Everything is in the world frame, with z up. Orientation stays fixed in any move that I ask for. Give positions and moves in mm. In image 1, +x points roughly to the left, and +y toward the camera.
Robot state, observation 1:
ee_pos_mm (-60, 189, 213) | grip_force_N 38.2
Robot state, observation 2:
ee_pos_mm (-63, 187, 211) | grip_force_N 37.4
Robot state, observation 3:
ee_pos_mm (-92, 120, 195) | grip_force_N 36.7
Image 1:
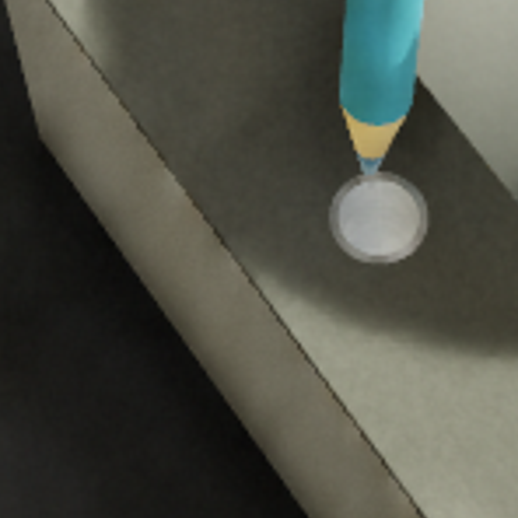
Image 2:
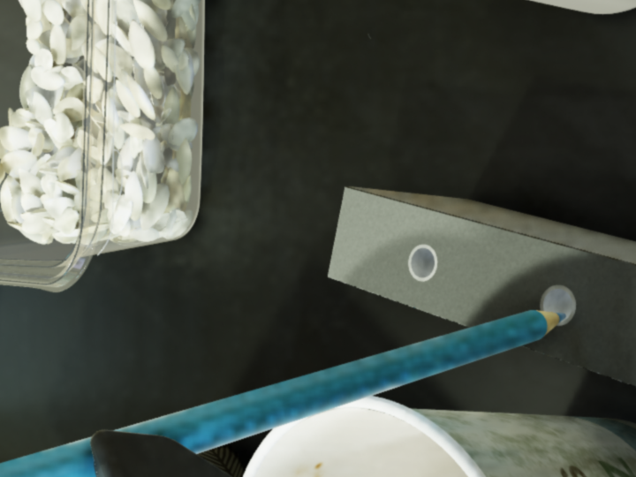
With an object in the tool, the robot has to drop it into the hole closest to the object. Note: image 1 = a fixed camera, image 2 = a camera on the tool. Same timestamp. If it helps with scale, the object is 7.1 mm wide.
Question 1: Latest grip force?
36.7 N
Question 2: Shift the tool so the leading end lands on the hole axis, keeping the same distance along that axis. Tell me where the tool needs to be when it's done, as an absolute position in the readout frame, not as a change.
(-93, 124, 195)
